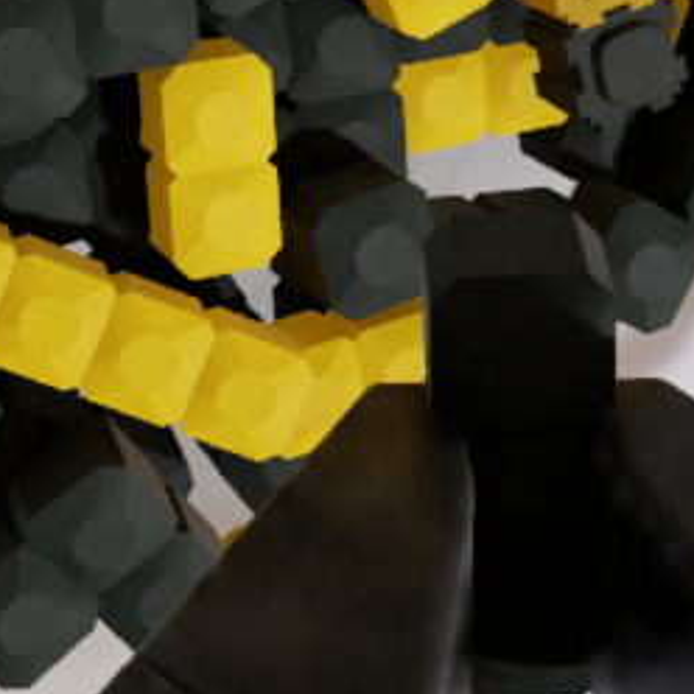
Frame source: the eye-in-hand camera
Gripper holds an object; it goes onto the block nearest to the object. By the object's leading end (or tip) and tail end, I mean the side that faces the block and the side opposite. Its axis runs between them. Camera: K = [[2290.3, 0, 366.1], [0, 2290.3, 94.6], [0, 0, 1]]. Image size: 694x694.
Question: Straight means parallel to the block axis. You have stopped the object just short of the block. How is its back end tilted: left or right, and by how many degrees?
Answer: Left, 21°
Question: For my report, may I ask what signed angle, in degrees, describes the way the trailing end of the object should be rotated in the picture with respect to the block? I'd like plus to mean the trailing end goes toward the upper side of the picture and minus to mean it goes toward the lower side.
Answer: +8°
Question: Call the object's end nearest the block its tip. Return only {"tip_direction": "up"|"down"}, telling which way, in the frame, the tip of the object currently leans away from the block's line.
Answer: {"tip_direction": "up"}
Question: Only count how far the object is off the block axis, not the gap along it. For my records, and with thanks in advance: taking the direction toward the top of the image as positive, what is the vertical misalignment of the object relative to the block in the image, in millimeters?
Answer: -2.2 mm
